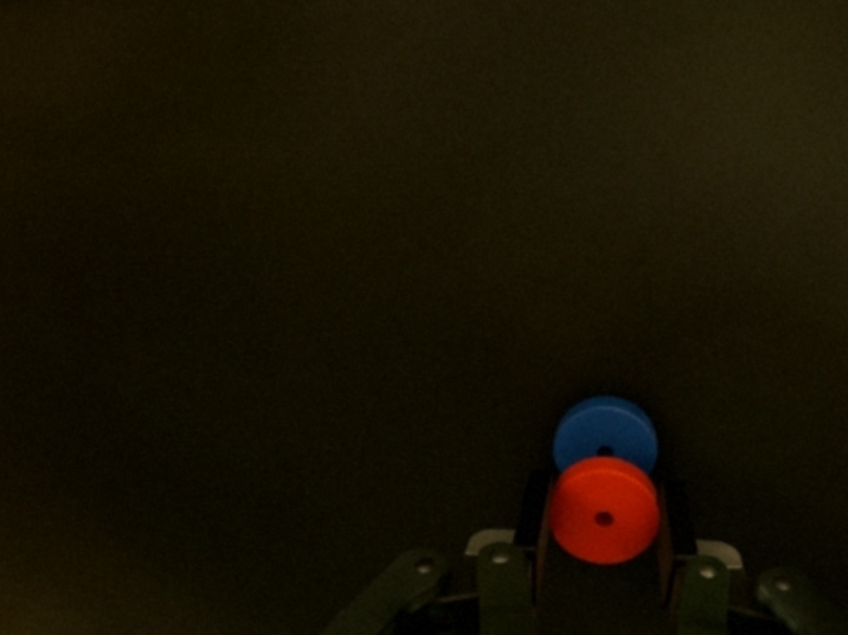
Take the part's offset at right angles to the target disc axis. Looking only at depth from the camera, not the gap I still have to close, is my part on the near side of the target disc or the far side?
It's on the far side.
